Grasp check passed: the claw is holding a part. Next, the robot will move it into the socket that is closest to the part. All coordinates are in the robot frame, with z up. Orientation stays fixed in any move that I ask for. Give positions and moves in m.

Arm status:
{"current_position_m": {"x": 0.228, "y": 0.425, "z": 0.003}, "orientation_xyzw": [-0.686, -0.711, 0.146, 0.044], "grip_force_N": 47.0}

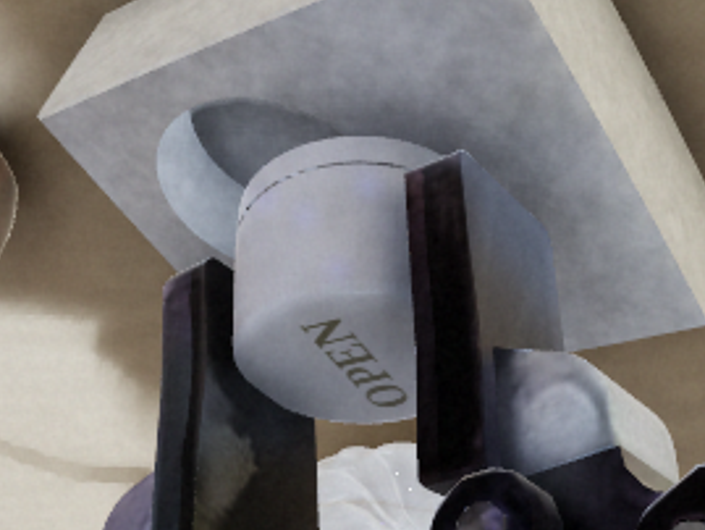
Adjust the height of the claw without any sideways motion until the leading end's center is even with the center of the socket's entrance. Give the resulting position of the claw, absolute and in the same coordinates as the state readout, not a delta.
{"x": 0.228, "y": 0.425, "z": -0.001}

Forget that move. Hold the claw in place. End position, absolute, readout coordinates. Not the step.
{"x": 0.228, "y": 0.425, "z": 0.003}
